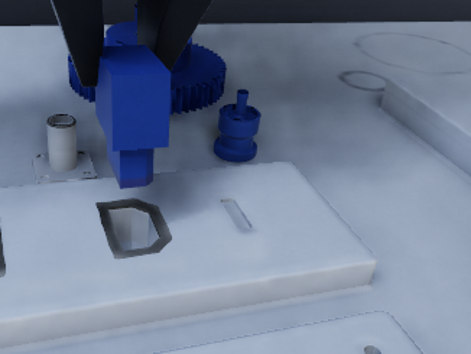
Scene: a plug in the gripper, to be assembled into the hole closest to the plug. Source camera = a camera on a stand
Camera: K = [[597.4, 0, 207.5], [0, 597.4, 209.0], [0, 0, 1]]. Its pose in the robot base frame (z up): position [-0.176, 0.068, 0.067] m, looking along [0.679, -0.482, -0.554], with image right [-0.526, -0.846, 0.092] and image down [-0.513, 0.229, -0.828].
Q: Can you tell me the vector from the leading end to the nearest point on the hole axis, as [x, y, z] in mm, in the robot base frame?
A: [-1.9, -0.7, 0.0]
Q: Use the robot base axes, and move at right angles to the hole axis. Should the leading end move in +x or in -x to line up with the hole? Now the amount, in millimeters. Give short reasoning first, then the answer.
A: Move right ≈ 1.5 mm, along [-0.45, -0.89, 0.00]
Move away from the camera ≈ -1.4 mm, along [0.89, -0.45, 0.00]
x: 1.5 × -0.45 + -1.4 × 0.89 = -1.9 mm
=> -x, 1.9 mm
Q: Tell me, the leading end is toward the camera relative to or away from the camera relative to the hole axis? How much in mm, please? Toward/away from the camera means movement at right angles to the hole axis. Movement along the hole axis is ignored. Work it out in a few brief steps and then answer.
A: Leading end at [130, 170], hole at [134, 225]
Gap along the axis ≈ 14.8 mm
Pushed straight in, it lands at [128, 222]
Its miss has a component of 3.2 px away from the camera
Scale that way ≈ 2.35 px/mm
Offset = 3.2 / 2.35 = 1.4 mm
=> away, 1.4 mm
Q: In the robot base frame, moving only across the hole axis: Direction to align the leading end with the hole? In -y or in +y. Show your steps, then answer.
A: Move right ≈ 1.5 mm, along [-0.45, -0.89, 0.00]
Move away from the camera ≈ -1.4 mm, along [0.89, -0.45, 0.00]
y: 1.5 × -0.89 + -1.4 × -0.45 = -0.7 mm
=> -y
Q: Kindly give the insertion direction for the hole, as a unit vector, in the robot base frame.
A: [0.00, 0.00, -1.00]
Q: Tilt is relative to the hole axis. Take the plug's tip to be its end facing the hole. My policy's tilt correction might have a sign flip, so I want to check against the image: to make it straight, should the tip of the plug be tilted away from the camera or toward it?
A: The tip should be tilted away from the camera.
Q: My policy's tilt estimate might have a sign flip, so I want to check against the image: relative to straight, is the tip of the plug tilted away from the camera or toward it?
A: The tip is tilted toward the camera.
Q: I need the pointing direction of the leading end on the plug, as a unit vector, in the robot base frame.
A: [-0.07, 0.01, -1.00]
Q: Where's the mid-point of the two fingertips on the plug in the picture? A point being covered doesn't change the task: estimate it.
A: [114, 79]
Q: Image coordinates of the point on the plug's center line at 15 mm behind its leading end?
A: [130, 110]
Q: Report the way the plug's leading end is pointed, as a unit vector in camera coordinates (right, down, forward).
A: [-0.06, 0.86, 0.50]
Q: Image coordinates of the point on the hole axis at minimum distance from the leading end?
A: [136, 173]
